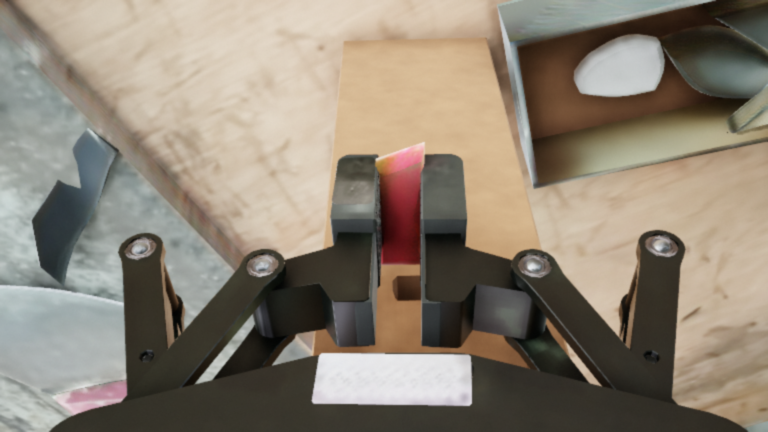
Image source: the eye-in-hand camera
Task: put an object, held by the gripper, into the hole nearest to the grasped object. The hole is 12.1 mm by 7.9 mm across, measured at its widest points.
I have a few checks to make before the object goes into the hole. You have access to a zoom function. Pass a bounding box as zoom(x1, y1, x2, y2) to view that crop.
zoom(250, 120, 530, 400)
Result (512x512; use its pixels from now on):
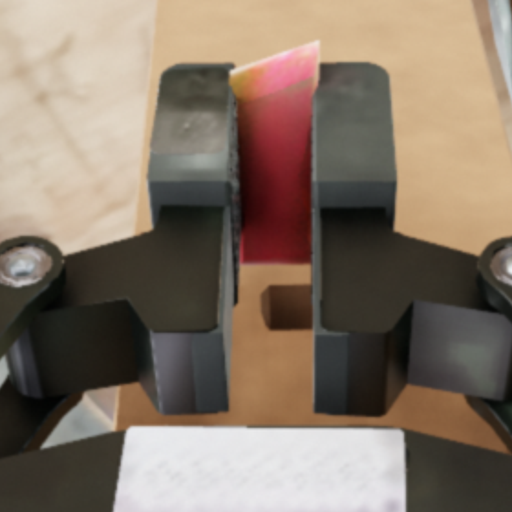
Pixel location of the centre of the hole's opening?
(311, 306)
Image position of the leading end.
(277, 259)
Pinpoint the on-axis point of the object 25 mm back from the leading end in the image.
(272, 67)
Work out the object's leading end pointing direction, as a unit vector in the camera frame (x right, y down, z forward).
[0.03, 0.81, 0.59]
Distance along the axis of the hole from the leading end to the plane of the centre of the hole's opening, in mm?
11.7 mm
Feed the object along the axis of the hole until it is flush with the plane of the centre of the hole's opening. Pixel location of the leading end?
(278, 333)
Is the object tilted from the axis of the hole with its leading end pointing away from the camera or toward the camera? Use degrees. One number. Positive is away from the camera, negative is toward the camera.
-2
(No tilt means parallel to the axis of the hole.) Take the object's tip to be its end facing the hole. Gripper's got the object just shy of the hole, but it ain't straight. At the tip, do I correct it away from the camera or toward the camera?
Away
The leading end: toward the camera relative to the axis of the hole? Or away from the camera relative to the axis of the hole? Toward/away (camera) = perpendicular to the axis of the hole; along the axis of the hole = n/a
toward
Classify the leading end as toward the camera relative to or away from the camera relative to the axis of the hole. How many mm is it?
toward, 4.5 mm
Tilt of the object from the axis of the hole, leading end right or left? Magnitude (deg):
0°
